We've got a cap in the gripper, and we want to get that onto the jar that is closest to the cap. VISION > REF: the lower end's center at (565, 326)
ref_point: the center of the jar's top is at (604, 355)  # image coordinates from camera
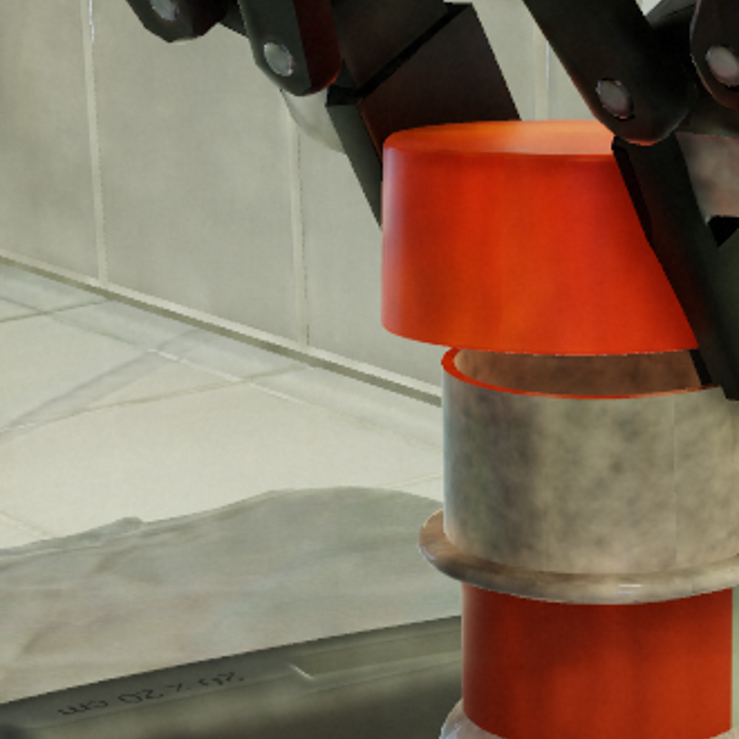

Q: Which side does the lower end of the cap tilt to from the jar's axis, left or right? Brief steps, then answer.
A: Lower end at (565, 326)
20 mm back along its center line: (569, 157)
If it were straight, that would be at (561, 159)
The difference has a component of 7.9 px right
At about 8.66 px/mm, that's 7.9 / 8.66 = 0.9 mm
Its top leans asin(0.9 / 20) = 3° that way, so its lower end points left
=> Left
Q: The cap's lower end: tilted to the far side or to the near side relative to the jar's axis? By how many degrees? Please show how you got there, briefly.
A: If it were straight, the cap would be seen about 76° from end-on
It's seen about 81° from end-on
Its top leans 81 - 76 = 5° to the far side, so its lower end points to the near side
=> Near side, 5°
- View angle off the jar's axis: 76°
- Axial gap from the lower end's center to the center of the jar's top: 3.4 mm
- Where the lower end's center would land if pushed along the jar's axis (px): (565, 355)
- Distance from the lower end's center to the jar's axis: 4.6 mm
